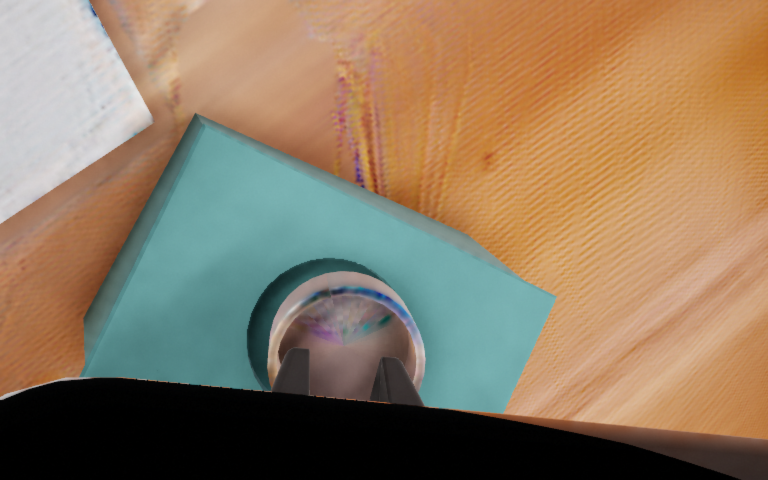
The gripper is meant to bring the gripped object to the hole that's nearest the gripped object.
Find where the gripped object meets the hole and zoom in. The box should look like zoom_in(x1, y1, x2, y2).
zoom_in(170, 140, 510, 480)
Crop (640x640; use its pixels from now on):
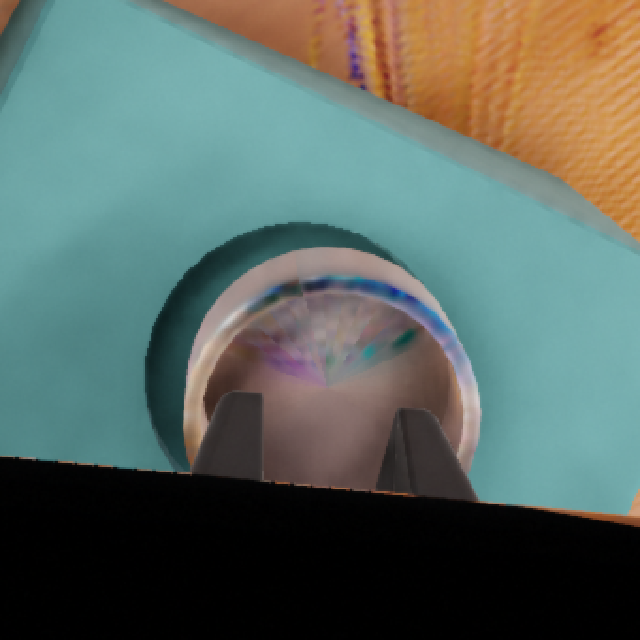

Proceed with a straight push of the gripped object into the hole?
No. Tilt the gripped object's rear end 4° right and 9° up in the image, pivoting on its leading end. Then guide it straight in.
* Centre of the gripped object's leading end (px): (325, 381)
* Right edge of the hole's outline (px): (451, 373)
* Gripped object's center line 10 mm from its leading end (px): (331, 412)
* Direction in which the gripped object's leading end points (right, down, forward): [-0.10, -0.17, 0.98]
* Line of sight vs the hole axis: 10°
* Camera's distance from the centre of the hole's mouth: 17.6 cm
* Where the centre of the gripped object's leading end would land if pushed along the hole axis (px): (312, 366)
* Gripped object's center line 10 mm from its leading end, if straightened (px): (338, 396)
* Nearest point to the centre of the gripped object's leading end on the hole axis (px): (312, 392)
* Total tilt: 9°
